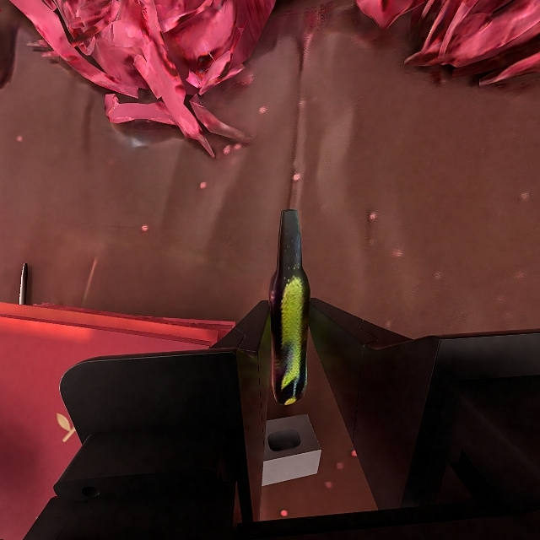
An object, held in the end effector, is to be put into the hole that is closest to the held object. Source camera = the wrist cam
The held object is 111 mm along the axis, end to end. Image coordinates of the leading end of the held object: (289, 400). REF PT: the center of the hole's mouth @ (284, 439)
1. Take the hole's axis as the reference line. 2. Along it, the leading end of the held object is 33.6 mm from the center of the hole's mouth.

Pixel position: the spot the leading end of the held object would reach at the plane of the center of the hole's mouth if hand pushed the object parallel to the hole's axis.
(284, 440)
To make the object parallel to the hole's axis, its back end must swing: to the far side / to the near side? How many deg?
Far side, 7°
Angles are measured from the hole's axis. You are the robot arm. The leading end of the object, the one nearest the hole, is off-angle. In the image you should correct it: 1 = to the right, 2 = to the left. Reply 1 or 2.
2
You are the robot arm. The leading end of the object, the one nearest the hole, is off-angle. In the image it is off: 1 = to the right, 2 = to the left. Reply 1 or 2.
1
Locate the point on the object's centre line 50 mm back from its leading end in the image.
(289, 335)
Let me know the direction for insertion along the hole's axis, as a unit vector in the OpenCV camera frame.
[-0.05, 0.94, 0.33]
